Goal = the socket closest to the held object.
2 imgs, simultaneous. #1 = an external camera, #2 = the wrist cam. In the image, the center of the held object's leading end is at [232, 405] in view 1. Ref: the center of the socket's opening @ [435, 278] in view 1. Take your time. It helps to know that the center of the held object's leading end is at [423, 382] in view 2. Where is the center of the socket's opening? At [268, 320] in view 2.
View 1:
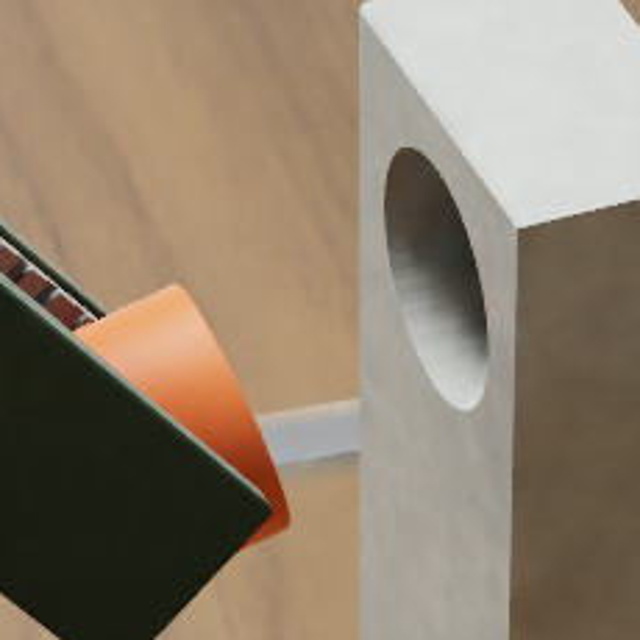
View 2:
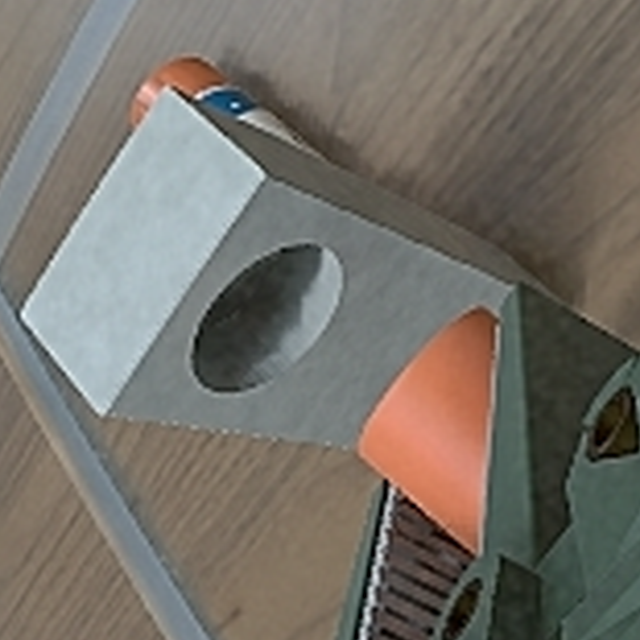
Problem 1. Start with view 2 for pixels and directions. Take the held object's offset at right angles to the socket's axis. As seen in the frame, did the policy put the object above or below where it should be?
Above

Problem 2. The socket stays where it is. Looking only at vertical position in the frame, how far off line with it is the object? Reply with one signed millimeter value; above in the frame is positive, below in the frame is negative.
+9.5 mm

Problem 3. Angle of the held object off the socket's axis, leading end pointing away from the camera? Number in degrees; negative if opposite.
-14
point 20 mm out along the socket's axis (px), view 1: [256, 322]
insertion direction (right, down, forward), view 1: [0.93, -0.24, 0.29]
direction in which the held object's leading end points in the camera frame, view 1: [0.90, -0.42, 0.12]
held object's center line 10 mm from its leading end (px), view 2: [476, 427]
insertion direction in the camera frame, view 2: [-0.65, -0.66, 0.39]
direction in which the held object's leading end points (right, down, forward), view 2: [-0.75, -0.65, 0.16]
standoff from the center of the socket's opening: 26.1 mm
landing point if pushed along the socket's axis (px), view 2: [311, 275]
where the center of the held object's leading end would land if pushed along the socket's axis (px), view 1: [469, 346]

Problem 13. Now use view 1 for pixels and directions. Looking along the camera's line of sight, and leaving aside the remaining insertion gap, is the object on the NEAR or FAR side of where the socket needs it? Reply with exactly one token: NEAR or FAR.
NEAR

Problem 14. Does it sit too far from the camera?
No.

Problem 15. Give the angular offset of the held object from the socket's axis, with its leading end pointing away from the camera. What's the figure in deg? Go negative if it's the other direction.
-9

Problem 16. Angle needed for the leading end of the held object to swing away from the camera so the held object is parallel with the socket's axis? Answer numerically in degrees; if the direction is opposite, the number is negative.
+9

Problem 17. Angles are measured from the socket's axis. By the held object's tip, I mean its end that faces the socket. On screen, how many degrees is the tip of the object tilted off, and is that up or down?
11°, up

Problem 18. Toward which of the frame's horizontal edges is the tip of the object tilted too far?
Toward the top edge
